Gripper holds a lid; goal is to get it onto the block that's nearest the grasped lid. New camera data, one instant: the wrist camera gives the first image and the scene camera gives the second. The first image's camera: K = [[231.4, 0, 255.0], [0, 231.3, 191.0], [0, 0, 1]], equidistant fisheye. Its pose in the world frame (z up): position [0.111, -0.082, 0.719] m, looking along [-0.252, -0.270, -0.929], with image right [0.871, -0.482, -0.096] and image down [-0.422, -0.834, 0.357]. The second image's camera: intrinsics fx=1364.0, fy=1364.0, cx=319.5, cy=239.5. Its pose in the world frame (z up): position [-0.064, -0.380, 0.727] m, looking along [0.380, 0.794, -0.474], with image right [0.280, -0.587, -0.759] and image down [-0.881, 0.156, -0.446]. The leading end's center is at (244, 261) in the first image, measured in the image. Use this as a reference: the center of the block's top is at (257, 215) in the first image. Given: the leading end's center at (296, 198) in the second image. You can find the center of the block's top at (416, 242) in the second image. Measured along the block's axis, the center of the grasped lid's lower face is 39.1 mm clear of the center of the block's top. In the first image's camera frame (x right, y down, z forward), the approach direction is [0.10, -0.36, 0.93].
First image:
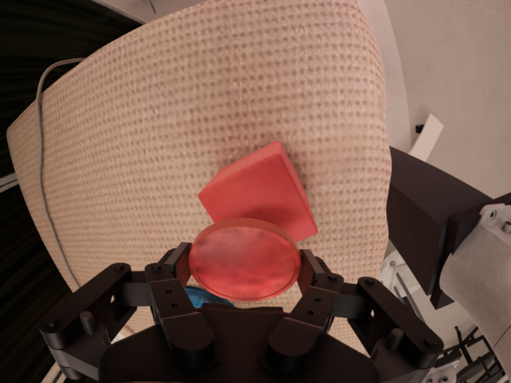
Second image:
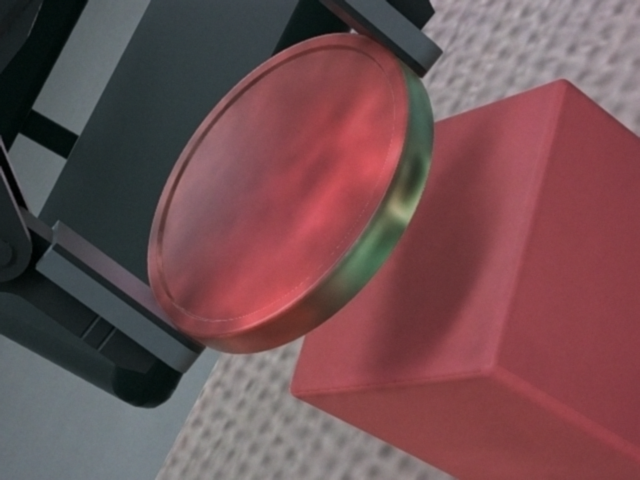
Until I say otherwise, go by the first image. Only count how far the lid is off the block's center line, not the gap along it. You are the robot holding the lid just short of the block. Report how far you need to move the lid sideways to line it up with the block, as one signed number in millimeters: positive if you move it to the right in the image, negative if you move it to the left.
+2 mm
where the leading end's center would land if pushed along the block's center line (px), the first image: (251, 231)

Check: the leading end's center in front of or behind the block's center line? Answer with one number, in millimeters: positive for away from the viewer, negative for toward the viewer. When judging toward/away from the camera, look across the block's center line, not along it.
15

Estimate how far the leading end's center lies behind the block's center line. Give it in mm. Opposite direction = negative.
15
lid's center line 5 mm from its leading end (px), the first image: (244, 267)

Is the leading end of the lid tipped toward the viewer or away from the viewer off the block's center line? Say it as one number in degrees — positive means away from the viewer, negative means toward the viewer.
-7.4
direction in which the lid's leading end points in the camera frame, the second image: [0.65, 0.47, 0.60]
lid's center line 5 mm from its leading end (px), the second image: (280, 186)
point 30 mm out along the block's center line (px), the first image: (253, 236)
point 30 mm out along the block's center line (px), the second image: (316, 181)

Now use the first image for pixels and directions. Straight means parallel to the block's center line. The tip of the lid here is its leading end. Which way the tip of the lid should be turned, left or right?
It should be turned to the right.

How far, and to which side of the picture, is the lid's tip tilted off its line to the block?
6.5° to the left
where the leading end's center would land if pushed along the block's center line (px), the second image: (433, 280)

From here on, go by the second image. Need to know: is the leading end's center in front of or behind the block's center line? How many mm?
14 mm in front

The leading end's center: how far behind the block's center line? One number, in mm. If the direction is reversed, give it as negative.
-14
